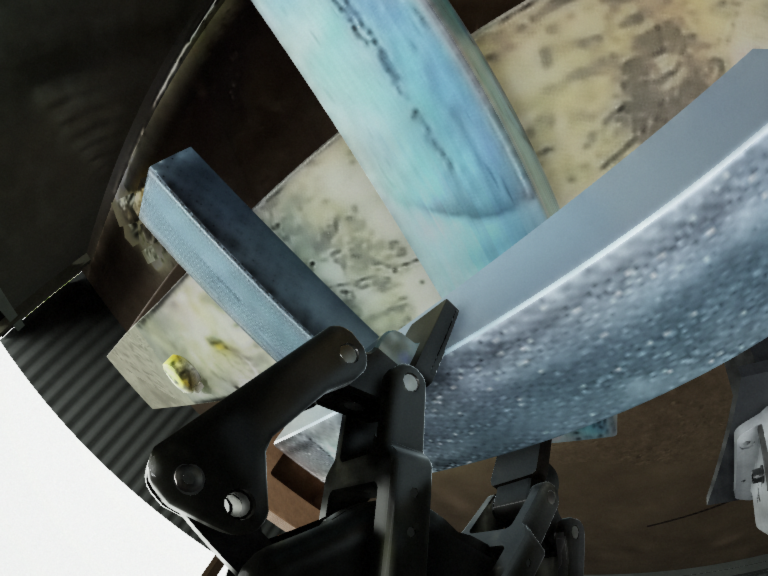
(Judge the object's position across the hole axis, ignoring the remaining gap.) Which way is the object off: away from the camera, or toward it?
toward

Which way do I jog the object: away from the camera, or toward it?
away

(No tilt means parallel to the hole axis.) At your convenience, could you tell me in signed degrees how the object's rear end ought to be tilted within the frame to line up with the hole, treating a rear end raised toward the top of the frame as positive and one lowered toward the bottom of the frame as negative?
-5°

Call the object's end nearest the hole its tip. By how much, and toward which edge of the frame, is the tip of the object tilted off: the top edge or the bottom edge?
5° toward the bottom edge

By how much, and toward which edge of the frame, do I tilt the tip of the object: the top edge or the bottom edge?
5° toward the top edge

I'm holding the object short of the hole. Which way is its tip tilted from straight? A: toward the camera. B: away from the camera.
B

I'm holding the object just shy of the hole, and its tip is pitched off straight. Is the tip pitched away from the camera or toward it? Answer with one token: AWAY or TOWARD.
AWAY

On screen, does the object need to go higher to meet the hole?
No
